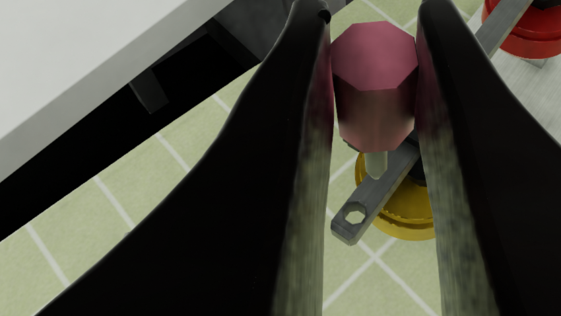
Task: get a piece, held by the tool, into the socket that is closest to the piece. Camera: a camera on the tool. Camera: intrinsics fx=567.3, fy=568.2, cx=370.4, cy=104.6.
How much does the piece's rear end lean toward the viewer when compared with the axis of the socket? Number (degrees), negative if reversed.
1
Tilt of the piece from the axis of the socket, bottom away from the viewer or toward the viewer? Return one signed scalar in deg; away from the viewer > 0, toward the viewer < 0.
1
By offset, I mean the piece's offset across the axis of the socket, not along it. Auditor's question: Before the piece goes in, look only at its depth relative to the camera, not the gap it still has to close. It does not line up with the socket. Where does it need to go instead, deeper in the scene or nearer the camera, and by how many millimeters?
Deeper in the scene, 6.7 mm
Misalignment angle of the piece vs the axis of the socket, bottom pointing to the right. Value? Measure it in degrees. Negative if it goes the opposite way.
0
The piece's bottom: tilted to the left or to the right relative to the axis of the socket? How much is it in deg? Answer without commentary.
0 degrees
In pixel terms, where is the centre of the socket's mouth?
(354, 212)
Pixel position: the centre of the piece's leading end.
(376, 175)
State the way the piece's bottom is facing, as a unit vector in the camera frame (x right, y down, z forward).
[0.02, 0.54, 0.84]
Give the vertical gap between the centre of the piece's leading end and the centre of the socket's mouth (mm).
37.7
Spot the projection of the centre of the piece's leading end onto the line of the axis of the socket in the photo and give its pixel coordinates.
(348, 153)
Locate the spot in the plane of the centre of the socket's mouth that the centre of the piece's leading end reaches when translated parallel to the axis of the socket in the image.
(377, 232)
